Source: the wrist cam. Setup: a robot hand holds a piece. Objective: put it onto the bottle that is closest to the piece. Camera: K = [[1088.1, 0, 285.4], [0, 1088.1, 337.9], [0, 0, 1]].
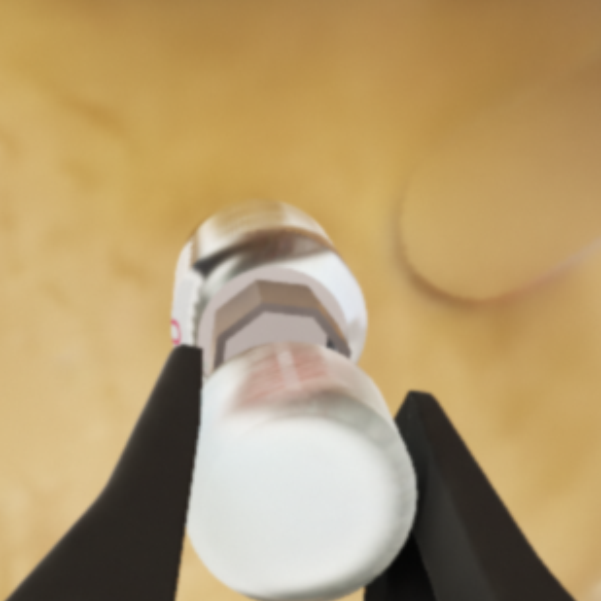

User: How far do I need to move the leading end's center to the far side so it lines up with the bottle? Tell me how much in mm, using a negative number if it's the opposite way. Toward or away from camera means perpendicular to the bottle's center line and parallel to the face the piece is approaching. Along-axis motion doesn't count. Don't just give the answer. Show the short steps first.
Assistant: Leading end at (286, 442), bottle at (280, 370)
Gap along the axis ≈ 26.2 mm
Pushed straight on, it lands at (273, 381)
Its miss has a component of 8.2 px to the far side
Scale that way ≈ 6.36 px/mm
Offset = 8.2 / 6.36 = 1.3 mm
Answer: -1.3

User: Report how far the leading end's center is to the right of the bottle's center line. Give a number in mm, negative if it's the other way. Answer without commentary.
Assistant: -1.5
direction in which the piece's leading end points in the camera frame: [-0.08, -0.26, 0.96]
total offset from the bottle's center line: 2.0 mm
